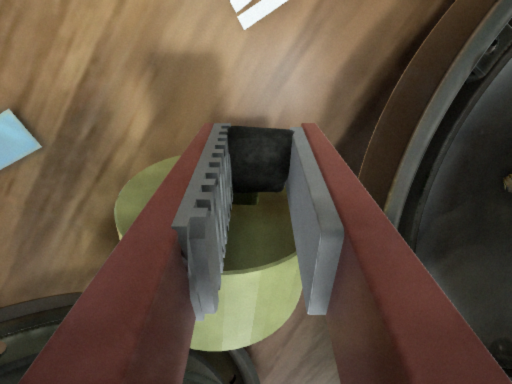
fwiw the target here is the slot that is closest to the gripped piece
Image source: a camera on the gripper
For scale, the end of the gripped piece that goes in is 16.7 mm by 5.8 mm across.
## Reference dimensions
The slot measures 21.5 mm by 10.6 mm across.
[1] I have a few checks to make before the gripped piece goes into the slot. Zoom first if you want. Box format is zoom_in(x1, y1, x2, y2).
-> zoom_in(150, 30, 390, 270)
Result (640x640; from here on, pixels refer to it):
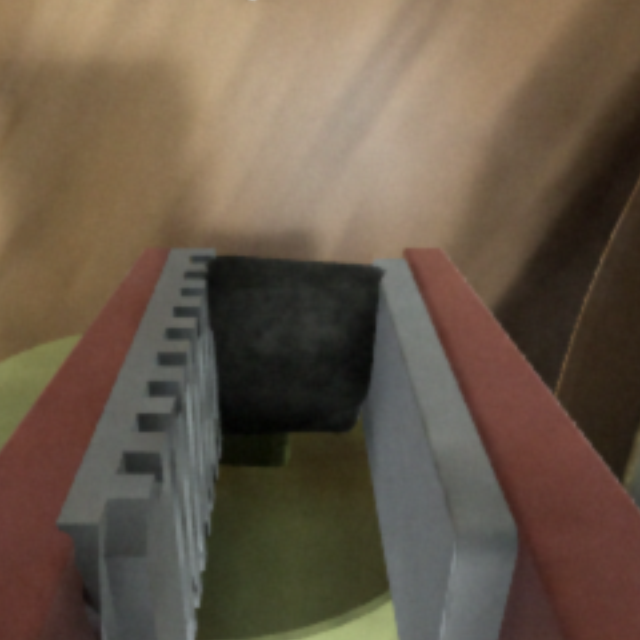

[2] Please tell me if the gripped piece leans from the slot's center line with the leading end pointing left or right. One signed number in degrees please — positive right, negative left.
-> 1

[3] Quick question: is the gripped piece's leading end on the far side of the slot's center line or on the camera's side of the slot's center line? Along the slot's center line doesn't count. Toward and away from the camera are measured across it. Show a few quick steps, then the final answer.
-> Leading end at (283, 425), slot at (196, 436)
Gap along the axis ≈ 4.0 mm
Pushed straight in, it lands at (279, 454)
Its miss has a component of 12.4 px towards the camera
Scale that way ≈ 5.0 px/mm
Offset = 12.4 / 5.0 = 2.5 mm
Final answer: Camera's side

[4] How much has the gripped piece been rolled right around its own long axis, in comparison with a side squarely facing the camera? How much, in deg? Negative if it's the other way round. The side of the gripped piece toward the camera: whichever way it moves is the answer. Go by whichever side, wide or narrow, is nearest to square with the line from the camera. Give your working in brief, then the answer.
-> Across its leading end, its midline runs from (211, 422) to (353, 428)
Square to the camera, that would run from (212, 416) to (353, 434)
So it's rolled about 6° right
Final answer: 6

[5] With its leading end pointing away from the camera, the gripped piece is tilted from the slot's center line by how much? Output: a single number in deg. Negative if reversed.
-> 18

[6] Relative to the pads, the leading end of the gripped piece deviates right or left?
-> Left

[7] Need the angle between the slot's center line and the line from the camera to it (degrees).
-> 56

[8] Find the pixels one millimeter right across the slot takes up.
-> 8.8

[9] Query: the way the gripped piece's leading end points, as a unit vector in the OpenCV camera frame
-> [-0.08, 0.63, 0.78]

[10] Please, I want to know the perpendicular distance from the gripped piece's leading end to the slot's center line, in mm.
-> 9.9

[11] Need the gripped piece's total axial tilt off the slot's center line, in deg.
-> 18
